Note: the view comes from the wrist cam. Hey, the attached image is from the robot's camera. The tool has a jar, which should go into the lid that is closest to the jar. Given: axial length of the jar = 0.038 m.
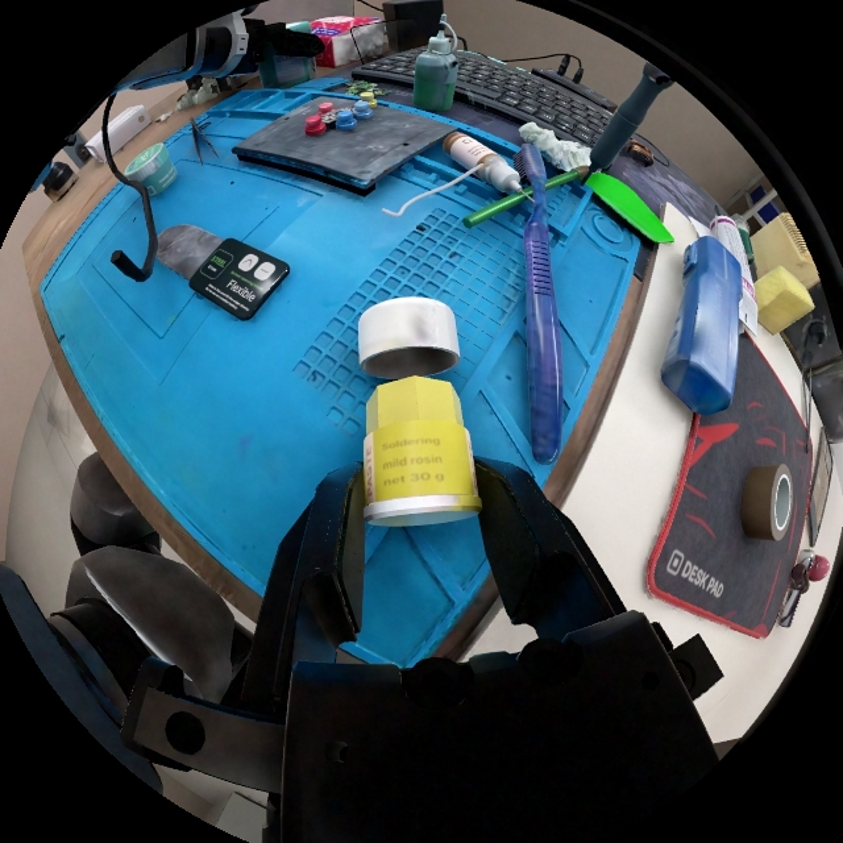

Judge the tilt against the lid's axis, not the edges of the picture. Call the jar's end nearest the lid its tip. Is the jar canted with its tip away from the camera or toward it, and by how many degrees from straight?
Tip away from the camera, 16°
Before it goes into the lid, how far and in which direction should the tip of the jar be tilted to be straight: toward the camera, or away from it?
16° toward the camera
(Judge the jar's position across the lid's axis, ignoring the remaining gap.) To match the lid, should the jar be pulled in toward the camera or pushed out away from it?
Pushed out
